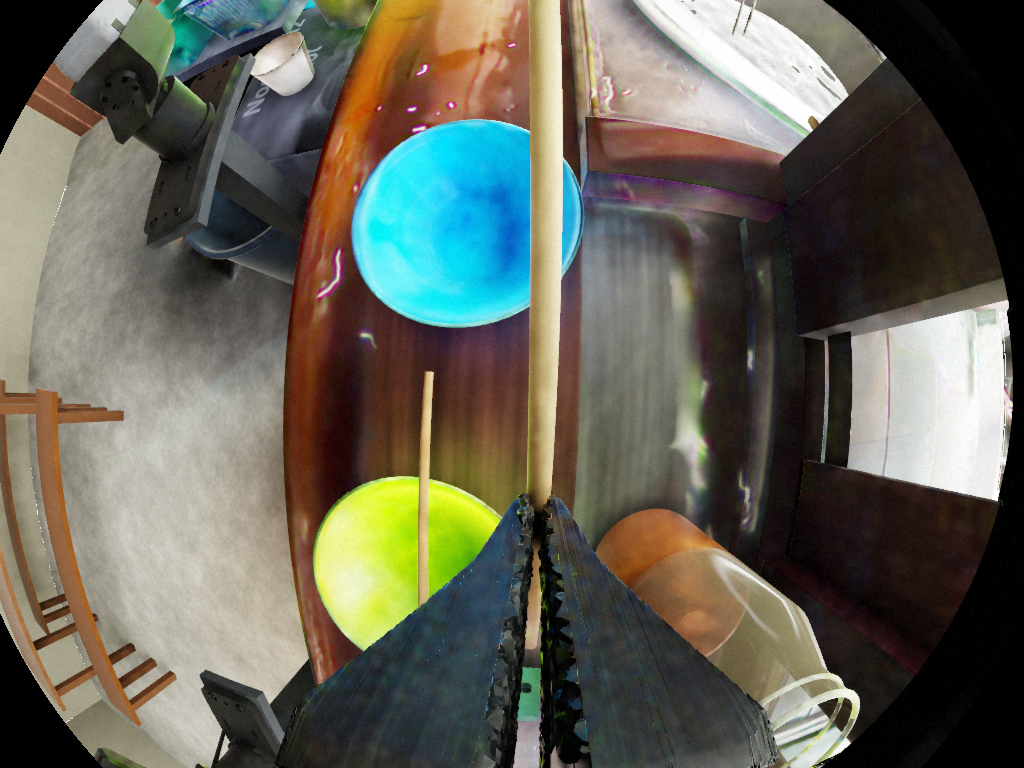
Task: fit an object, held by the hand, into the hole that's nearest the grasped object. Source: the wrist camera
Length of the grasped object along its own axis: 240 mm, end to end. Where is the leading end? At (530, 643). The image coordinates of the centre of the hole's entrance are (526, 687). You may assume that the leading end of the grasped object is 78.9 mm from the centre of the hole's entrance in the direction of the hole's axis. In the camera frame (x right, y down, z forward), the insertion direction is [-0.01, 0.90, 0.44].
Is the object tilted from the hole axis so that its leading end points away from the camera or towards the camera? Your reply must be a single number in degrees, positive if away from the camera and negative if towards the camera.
+8

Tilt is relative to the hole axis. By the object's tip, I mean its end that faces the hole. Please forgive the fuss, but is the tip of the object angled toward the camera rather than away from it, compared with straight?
No

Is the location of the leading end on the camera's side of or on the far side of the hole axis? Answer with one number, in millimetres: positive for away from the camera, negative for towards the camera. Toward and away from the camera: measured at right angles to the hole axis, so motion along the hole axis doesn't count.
-3.0

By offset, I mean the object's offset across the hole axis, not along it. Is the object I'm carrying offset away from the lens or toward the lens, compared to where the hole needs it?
It's offset toward the lens.

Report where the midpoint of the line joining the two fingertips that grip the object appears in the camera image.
(537, 512)

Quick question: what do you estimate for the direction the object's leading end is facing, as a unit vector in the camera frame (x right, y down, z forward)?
[0.02, 0.83, 0.56]

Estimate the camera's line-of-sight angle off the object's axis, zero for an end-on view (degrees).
17

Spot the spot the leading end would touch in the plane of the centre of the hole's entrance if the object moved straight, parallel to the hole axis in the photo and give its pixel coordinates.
(524, 691)

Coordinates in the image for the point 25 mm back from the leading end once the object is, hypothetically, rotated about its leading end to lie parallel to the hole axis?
(532, 619)
